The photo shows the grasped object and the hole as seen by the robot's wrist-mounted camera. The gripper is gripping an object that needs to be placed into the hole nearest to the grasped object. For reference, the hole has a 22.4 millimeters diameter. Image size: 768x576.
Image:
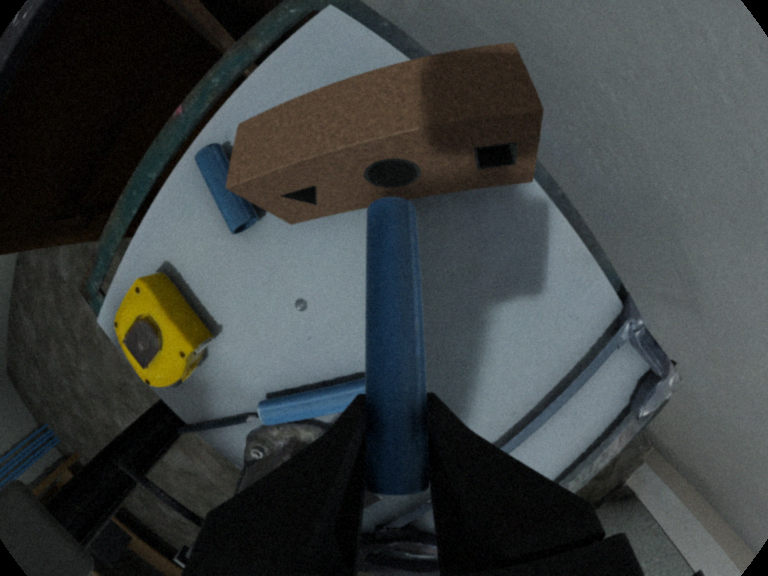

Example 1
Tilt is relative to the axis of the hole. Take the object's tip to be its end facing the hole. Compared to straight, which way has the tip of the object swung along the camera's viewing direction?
Away from the camera
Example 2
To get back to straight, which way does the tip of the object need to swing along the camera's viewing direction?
Toward the camera
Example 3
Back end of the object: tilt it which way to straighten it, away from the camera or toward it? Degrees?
Away from the camera, 12.0°
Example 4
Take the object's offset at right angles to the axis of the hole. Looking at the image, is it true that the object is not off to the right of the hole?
Yes
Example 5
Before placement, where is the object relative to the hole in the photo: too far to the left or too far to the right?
It's too far to the left.
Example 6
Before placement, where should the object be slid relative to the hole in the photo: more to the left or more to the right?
It should be slid more to the right.
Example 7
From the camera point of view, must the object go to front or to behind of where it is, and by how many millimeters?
To front, 4 mm
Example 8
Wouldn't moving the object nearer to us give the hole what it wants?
Yes
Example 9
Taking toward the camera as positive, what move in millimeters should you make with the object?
4 mm
